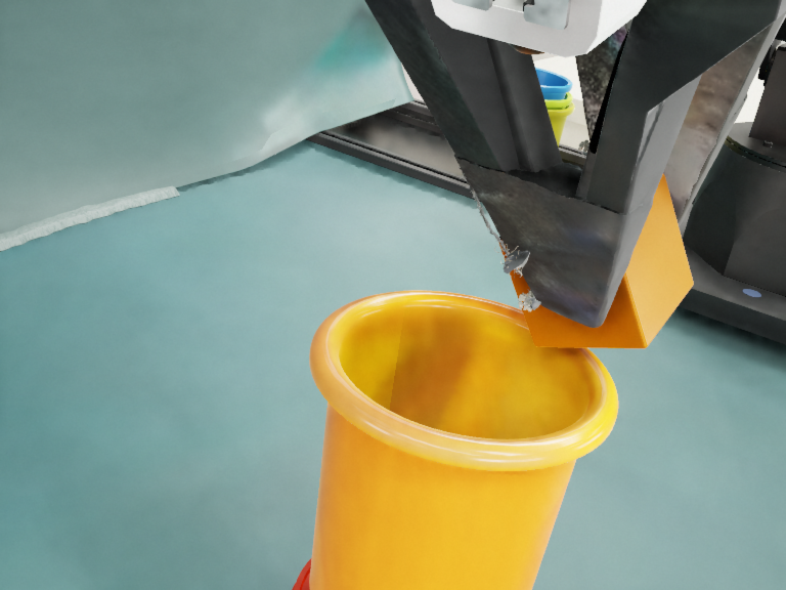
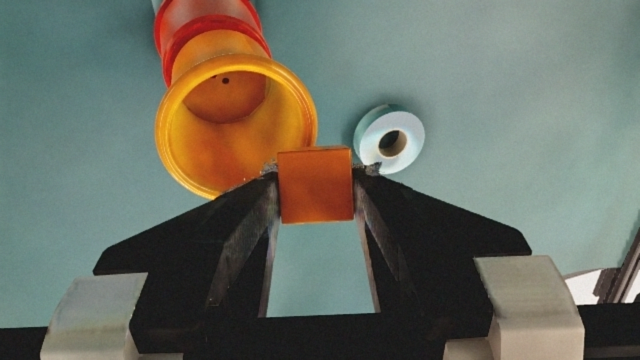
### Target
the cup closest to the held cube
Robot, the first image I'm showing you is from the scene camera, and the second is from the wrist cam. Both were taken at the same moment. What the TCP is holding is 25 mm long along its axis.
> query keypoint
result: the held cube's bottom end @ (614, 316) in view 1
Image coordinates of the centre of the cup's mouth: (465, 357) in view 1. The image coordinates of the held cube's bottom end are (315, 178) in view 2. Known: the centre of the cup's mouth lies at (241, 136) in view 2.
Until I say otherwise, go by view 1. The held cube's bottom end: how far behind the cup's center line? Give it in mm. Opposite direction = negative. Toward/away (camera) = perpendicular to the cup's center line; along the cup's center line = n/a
18
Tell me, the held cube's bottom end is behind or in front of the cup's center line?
Behind
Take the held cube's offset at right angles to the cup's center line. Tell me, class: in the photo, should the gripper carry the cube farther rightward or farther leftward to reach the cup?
It should carry it farther leftward.
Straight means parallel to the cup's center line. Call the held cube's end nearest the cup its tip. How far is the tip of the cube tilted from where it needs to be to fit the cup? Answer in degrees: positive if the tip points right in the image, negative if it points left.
+30°
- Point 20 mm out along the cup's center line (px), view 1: (485, 263)
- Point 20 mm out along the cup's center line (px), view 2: (249, 163)
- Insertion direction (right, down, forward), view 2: [-0.27, -0.53, 0.81]
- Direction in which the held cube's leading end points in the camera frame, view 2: [-0.01, -0.12, 0.99]
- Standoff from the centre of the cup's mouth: 8 mm
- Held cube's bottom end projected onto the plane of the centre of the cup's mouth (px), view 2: (310, 167)
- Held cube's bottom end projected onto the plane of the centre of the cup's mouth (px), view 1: (604, 351)
